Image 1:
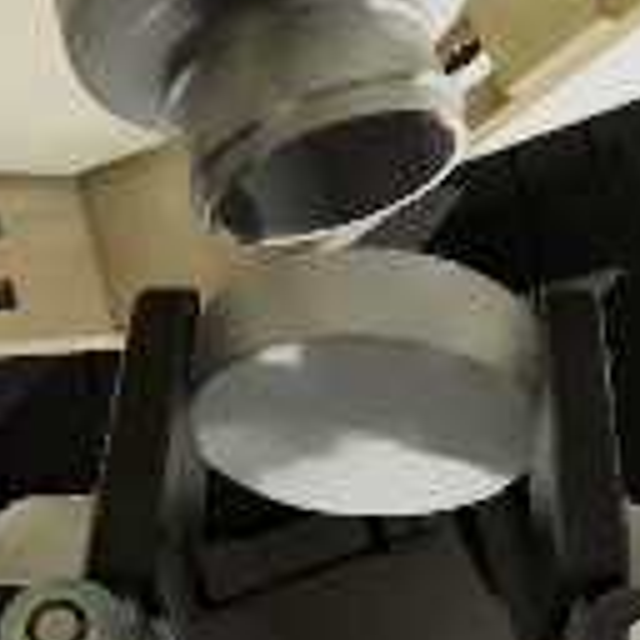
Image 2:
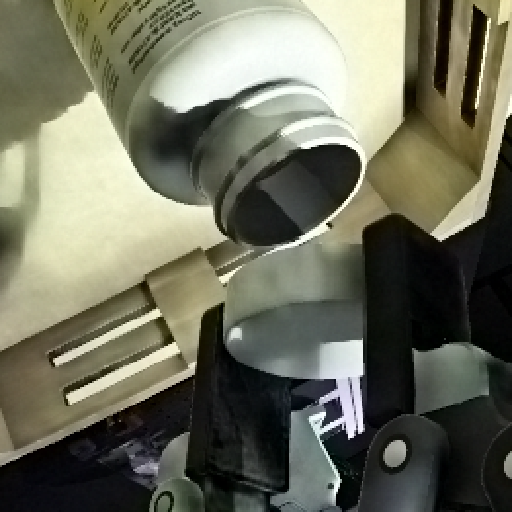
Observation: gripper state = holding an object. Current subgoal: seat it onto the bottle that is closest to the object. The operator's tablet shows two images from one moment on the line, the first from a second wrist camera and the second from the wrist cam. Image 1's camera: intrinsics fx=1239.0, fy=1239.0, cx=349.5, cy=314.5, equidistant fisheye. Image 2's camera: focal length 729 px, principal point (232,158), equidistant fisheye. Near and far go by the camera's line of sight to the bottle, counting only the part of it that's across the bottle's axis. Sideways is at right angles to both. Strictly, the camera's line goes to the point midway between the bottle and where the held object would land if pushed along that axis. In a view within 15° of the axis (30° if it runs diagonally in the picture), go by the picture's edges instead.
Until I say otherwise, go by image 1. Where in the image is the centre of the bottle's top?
(338,183)

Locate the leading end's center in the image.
(369,355)

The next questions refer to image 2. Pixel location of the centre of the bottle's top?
(299,197)

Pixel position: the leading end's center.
(327,293)

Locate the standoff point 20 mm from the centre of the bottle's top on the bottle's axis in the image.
(346,267)

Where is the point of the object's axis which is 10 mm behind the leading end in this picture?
(328,340)

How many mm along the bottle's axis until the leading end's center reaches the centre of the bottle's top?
24 mm

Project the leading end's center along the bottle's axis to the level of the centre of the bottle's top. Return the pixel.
(271,207)

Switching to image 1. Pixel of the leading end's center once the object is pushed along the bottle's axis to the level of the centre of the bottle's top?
(306,174)

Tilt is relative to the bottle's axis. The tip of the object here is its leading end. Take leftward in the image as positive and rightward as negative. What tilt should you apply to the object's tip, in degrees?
18°

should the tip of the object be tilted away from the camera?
no

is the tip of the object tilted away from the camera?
yes

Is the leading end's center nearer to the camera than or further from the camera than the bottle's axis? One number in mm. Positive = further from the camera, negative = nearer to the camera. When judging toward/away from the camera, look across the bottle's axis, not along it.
-6

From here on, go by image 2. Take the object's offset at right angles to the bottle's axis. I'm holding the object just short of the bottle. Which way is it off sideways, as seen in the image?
Left.

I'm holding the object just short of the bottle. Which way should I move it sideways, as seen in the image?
Right.
